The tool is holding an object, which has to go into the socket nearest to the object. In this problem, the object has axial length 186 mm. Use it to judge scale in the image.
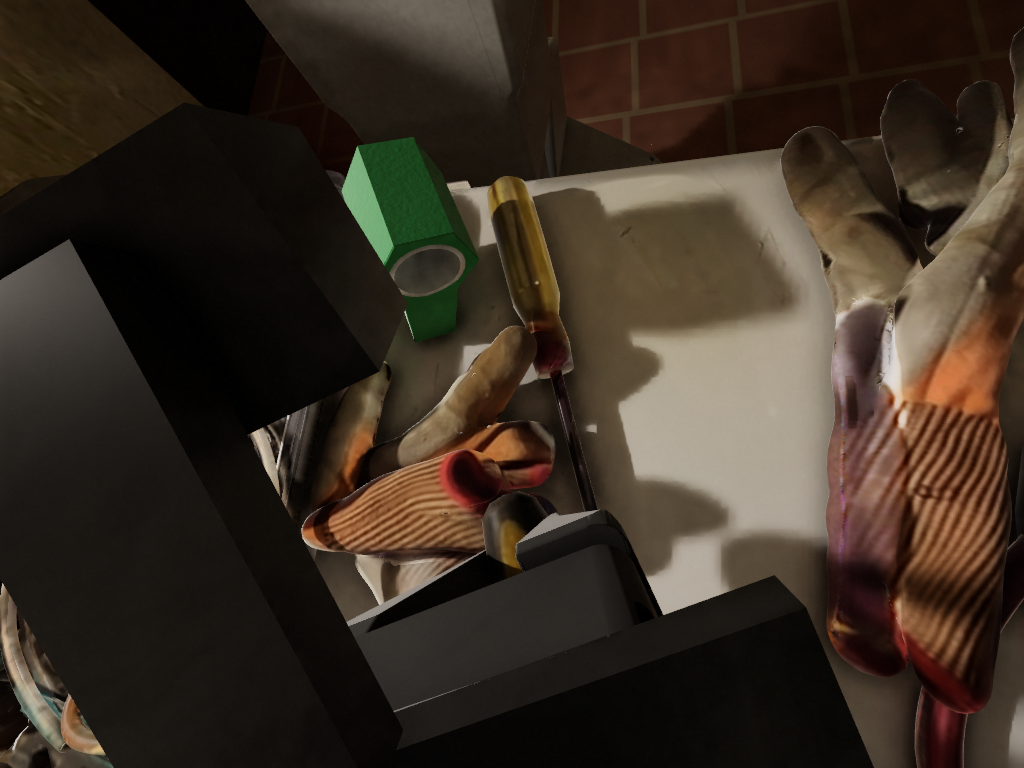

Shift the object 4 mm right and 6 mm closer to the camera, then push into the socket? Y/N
Yes. It's already straight, so go ahead.

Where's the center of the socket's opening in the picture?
(428, 272)

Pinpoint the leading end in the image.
(503, 495)

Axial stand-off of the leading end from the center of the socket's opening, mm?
99 mm

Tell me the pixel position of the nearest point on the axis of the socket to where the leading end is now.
(512, 490)

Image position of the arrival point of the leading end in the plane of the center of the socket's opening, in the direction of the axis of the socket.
(423, 282)

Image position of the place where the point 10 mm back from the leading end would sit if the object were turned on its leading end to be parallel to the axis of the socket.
(513, 521)
